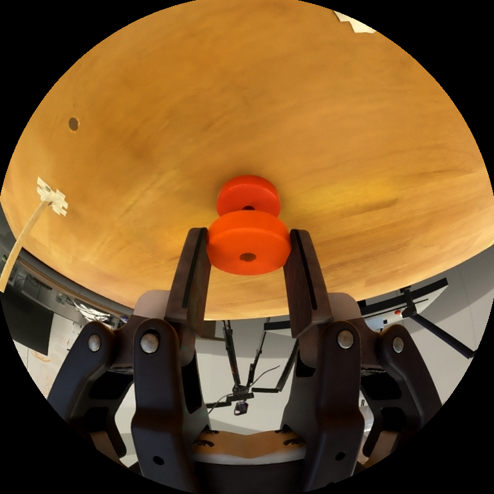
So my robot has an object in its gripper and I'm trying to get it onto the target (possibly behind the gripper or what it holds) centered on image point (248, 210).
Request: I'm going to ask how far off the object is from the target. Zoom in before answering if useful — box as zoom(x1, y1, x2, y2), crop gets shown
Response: zoom(160, 140, 320, 300)
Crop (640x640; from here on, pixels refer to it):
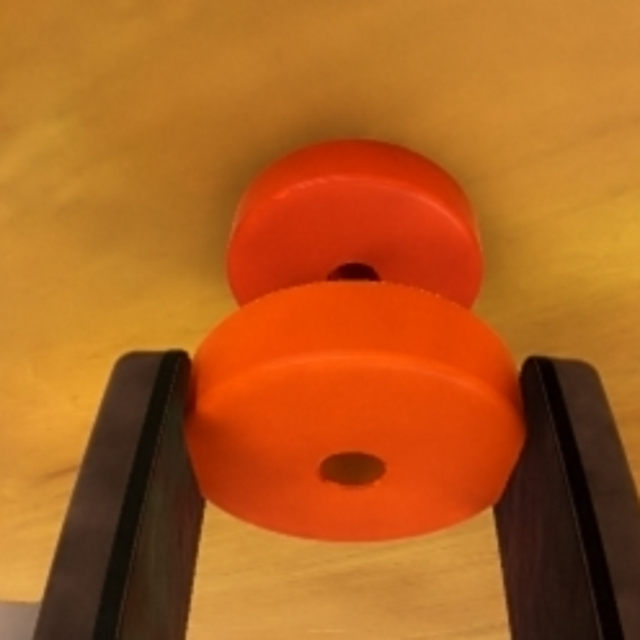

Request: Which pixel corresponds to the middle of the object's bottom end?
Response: (352, 396)

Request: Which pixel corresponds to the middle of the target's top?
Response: (354, 282)

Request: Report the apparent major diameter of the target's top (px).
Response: 258 px

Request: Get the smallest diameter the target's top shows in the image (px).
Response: 186 px

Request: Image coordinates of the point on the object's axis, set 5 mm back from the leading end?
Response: (352, 433)

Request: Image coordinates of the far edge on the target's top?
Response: (351, 364)

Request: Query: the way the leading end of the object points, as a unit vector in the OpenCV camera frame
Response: [0.01, -0.83, 0.56]

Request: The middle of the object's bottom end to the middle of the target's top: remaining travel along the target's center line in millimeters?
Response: 25 mm

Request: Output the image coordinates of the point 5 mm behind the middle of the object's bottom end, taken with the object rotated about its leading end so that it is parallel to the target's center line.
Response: (351, 434)

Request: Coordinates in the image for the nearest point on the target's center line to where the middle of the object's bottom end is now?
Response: (349, 430)

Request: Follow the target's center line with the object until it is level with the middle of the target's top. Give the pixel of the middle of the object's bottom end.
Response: (357, 246)

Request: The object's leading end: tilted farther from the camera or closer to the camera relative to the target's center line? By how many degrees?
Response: 0 degrees

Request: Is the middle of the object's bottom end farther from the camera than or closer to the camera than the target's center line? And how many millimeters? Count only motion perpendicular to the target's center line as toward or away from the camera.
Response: closer, 7 mm

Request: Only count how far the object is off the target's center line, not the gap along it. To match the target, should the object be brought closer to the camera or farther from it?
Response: Farther
